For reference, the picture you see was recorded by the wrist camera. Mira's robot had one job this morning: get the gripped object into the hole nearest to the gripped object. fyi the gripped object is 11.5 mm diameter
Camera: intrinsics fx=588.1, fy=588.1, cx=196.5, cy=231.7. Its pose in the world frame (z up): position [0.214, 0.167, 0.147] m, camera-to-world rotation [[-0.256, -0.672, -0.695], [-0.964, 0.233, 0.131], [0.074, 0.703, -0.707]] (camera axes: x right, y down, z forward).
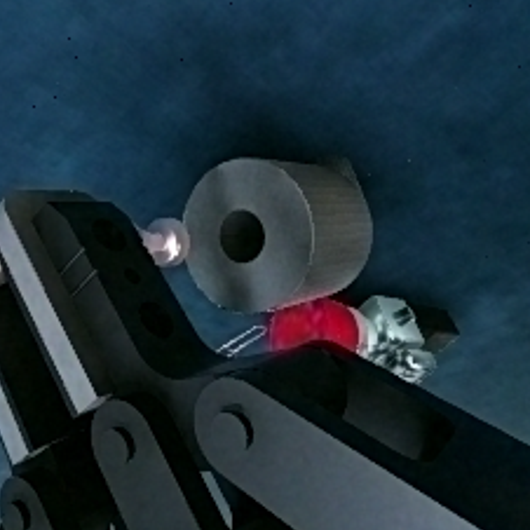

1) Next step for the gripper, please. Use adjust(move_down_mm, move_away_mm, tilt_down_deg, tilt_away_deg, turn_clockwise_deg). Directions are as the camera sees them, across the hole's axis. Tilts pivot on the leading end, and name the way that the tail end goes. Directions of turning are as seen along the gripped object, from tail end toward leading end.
adjust(0.0, -3.9, 1, 0, 0)

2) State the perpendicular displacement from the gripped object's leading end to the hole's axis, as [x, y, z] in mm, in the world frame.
[1.0, -3.3, 1.7]

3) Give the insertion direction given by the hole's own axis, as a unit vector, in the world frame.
[-0.68, -0.49, -0.54]

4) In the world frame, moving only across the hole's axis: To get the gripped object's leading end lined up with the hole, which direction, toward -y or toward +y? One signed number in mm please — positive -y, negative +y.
3.3

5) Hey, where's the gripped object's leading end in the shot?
[172, 241]

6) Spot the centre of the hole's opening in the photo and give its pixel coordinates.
[241, 236]

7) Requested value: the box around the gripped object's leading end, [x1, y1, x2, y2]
[154, 217, 191, 265]

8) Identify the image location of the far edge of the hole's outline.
[219, 238]

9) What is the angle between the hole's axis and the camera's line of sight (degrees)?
33 degrees

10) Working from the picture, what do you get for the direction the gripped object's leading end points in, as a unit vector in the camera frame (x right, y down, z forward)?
[0.61, -0.03, 0.79]

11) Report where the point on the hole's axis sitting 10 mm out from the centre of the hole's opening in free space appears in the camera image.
[219, 238]

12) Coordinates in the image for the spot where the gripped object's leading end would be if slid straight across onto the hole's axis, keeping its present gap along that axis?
[184, 240]

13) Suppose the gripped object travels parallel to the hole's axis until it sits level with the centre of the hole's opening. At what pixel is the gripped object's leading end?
[229, 237]

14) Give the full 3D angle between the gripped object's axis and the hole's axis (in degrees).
1 degree
